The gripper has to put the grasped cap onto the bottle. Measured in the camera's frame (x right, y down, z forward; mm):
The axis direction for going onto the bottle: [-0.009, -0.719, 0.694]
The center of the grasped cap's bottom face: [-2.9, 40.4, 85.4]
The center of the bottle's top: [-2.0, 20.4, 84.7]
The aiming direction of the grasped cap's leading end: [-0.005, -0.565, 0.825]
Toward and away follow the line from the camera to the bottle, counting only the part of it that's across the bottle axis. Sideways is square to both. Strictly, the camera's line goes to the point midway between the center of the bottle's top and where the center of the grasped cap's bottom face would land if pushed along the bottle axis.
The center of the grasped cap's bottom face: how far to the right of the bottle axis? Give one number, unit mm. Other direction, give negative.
-1
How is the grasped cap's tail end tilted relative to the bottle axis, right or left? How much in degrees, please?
Left, 1 degree
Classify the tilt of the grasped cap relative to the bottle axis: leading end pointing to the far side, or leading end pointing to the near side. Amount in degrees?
Far side, 12 degrees
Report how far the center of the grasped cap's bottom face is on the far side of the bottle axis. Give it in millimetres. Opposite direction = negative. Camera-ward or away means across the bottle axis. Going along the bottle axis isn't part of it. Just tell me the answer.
14
